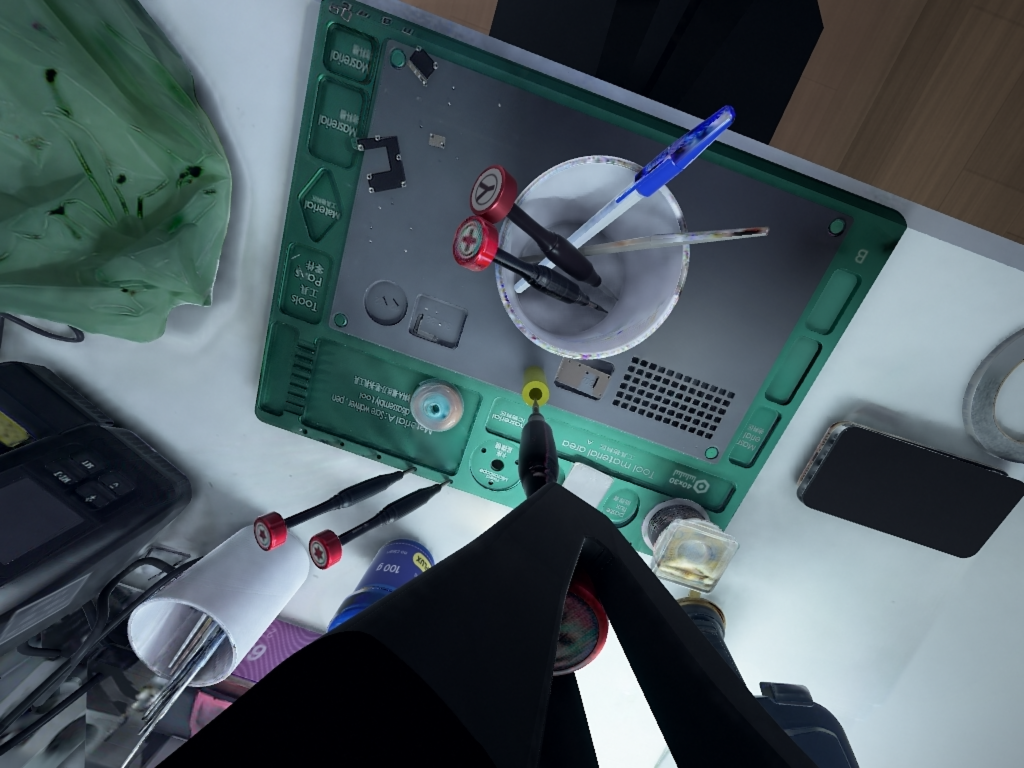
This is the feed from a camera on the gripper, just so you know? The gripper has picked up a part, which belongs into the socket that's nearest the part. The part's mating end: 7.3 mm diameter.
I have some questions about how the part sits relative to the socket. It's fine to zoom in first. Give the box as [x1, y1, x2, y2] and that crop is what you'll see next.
[470, 330, 570, 430]
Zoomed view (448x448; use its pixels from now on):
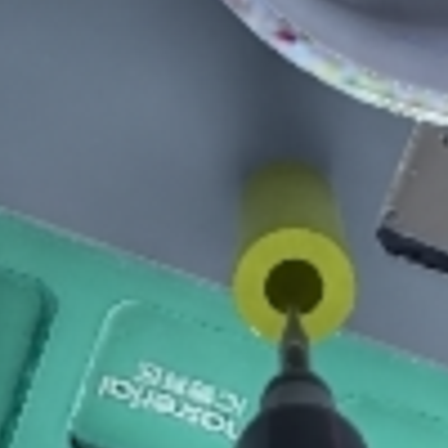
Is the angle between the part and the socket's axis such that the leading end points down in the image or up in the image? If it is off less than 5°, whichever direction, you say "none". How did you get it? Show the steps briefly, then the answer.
Leading end at [292, 308]
30 mm back along its center line: [296, 386]
If it were straight, that would be at [298, 389]
The difference has a component of 3.1 px up in the image
At about 9.35 px/mm, that's 3.1 / 9.35 = 0.3 mm
Its back end leans asin(0.3 / 30) = 1° that way, so its leading end points down in the image
Final answer: none
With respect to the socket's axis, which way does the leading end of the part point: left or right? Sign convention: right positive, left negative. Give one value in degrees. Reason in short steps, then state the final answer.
Leading end at [292, 308]
30 mm back along its center line: [296, 386]
If it were straight, that would be at [298, 389]
The difference has a component of 2.0 px left
At about 9.88 px/mm, that's 2.0 / 9.88 = 0.2 mm
Its back end leans asin(0.2 / 30) = 0° that way
Final answer: 0
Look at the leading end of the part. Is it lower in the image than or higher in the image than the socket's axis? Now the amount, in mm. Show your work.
Leading end at [292, 308], socket at [294, 287]
Gap along the axis ≈ 15.7 mm
Pushed straight in, it lands at [290, 275]
Its miss has a component of 12.2 px up in the image
Scale that way ≈ 7.28 px/mm
Offset = 12.2 / 7.28 = 1.7 mm
Final answer: higher, 1.7 mm
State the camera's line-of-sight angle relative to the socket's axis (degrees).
15°
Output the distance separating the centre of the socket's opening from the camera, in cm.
19.0 cm
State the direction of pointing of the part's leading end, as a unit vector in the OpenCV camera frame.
[0.06, -0.22, 0.97]
